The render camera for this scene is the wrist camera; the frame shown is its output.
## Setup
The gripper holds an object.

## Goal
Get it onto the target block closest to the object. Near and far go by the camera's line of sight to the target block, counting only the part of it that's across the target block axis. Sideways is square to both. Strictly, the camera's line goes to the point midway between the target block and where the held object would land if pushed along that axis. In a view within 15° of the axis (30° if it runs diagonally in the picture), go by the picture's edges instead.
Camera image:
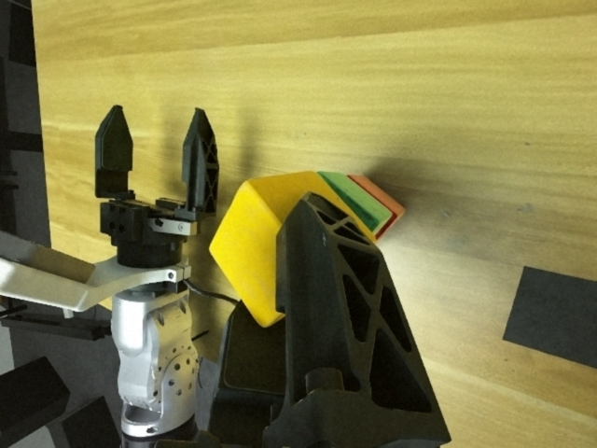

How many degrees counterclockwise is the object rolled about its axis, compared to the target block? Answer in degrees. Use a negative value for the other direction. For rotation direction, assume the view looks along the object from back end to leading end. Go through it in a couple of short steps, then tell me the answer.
Across its leading end, its midline runs from (292, 200) to (348, 266)
Matched to the target block, that would run from (290, 203) to (351, 263)
So it's rolled about 6° clockwise
Answer: -6

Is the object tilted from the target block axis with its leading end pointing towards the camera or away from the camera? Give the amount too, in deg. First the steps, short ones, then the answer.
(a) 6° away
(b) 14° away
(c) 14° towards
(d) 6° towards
Leading end at (319, 231)
30 mm back along its center line: (273, 251)
If it were straight, that would be at (287, 245)
The difference has a component of 16.4 px away from the camera
At about 2.29 px/mm, that's 16.4 / 2.29 = 7.2 mm
Its back end leans asin(7.2 / 30) = 14° that way, so its leading end points towards the camera
Answer: c

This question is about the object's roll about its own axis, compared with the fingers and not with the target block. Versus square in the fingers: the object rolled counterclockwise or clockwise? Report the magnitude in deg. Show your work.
Across its leading end, its midline runs from (292, 200) to (348, 266)
Square in the fingers, that would run from (291, 202) to (351, 264)
So it's rolled about 5° clockwise
Answer: 5° clockwise

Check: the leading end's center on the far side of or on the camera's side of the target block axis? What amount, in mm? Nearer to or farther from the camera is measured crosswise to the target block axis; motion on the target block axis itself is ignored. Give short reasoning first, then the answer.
Leading end at (319, 231), target block at (322, 226)
Gap along the axis ≈ 13.8 mm
Pushed straight on, it lands at (330, 227)
Its miss has a component of 7.0 px towards the camera
Scale that way ≈ 1.86 px/mm
Offset = 7.0 / 1.86 = 3.8 mm
Answer: 3.8 mm to the camera's side

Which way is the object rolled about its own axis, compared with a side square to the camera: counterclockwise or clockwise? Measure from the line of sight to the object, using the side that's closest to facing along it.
counterclockwise

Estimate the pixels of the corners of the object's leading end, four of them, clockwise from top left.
(314, 167), (379, 238), (323, 290), (274, 226)

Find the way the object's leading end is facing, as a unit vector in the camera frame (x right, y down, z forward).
[0.63, -0.22, 0.74]
